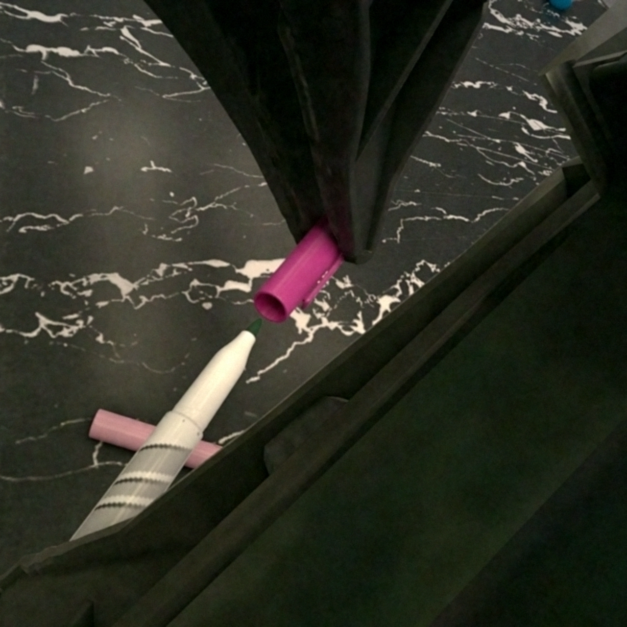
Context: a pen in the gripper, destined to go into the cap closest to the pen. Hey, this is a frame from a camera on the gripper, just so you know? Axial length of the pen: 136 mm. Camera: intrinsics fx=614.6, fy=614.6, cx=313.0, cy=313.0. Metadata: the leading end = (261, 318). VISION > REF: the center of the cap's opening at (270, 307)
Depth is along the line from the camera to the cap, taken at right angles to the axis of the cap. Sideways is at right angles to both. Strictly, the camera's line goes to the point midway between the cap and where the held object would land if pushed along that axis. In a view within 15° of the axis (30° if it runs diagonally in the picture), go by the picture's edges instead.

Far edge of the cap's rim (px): (263, 315)
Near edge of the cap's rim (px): (277, 299)
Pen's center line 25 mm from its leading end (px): (210, 388)
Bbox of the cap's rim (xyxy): [255, 293, 285, 320]
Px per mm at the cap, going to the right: 3.7
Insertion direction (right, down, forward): [0.47, -0.61, 0.64]
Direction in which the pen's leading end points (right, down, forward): [0.43, -0.67, 0.60]
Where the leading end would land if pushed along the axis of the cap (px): (270, 307)

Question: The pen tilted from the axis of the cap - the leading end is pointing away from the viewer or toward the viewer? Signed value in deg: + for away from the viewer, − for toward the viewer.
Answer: -2

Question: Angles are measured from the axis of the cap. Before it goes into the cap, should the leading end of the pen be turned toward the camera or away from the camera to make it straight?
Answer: away

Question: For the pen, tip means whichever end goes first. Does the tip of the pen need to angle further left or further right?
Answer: Further right

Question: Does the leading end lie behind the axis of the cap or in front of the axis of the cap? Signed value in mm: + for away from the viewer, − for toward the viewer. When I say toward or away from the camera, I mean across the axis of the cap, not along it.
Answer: 0
